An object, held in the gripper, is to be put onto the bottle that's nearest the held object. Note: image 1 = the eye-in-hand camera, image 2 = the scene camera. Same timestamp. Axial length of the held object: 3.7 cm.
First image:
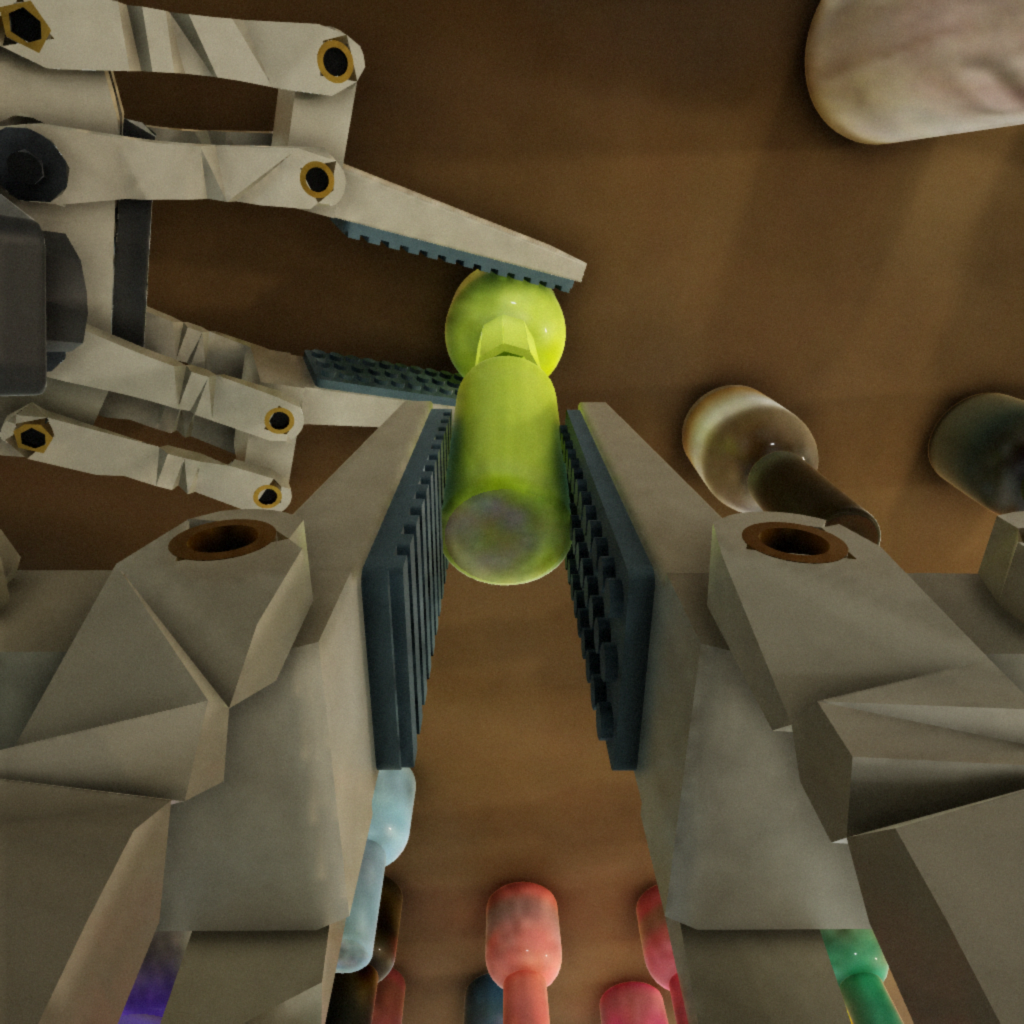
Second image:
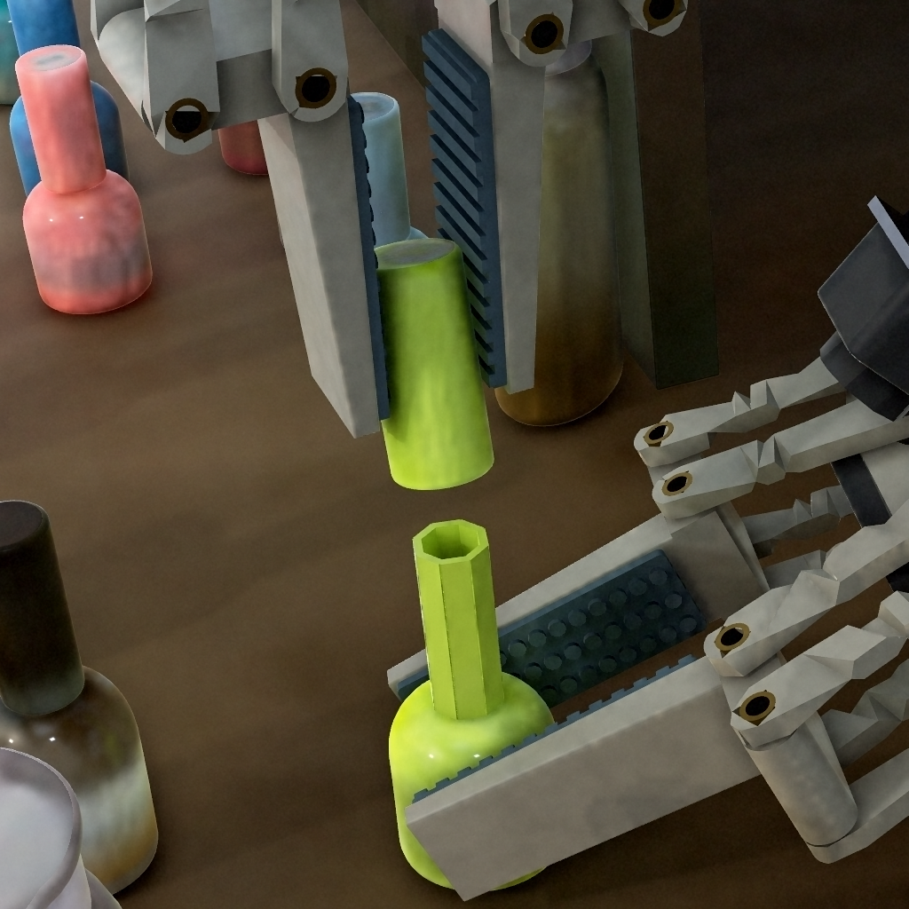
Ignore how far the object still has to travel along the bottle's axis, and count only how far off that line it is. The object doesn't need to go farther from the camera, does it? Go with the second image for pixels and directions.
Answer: No, it doesn't.

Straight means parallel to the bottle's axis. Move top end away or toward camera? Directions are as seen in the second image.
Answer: toward

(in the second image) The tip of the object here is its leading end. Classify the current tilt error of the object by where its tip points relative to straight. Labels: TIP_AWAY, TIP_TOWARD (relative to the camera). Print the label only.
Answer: TIP_TOWARD

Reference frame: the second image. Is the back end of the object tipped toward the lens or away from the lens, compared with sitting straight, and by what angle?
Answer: Away from the lens, 12°

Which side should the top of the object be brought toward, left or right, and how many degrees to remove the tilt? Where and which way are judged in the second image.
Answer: Right, 3°

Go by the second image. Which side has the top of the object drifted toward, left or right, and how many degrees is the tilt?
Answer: Left, 3°

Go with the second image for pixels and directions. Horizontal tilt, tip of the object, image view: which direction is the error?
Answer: Right
